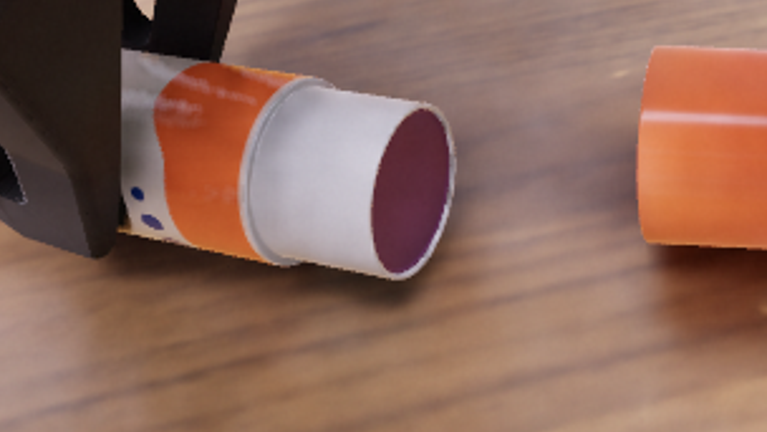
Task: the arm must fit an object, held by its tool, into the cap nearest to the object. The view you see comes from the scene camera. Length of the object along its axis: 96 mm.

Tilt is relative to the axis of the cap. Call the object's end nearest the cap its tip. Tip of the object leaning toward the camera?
Yes
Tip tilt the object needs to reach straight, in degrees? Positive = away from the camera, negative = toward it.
+6°
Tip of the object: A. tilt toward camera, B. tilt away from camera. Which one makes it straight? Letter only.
B
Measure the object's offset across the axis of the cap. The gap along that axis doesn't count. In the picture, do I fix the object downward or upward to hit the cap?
Fix it upward in the picture.
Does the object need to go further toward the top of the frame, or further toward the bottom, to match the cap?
Further toward the top
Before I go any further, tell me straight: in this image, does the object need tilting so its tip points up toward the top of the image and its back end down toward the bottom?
Yes
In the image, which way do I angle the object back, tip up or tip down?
Tip up
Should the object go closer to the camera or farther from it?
Farther
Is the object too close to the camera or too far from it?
Too close
